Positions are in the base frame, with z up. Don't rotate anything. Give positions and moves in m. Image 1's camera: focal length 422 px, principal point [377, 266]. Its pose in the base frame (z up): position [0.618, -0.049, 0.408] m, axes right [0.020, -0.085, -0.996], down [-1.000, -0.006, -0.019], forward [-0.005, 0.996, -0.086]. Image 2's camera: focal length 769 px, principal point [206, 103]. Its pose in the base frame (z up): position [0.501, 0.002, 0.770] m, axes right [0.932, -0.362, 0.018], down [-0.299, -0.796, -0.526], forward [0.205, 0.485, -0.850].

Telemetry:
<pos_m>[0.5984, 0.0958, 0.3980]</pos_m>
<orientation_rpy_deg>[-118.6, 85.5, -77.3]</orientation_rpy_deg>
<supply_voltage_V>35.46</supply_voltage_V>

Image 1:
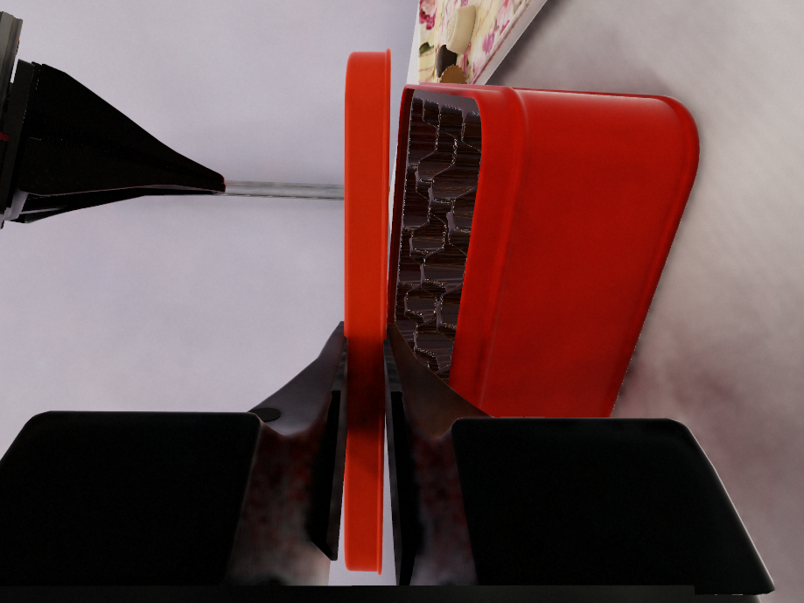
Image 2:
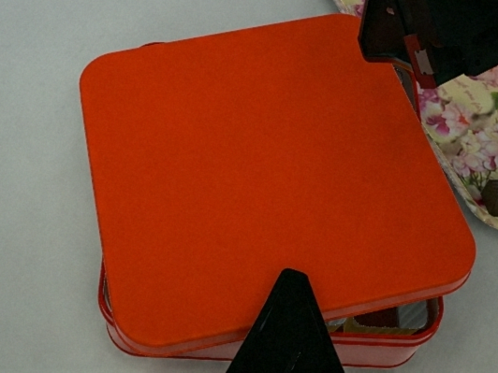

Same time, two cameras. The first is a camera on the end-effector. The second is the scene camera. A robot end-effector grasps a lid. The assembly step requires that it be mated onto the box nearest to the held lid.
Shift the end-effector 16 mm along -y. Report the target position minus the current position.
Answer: [0.0000, -0.0160, 0.0000]
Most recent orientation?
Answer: [-118.6, 85.5, -77.3]
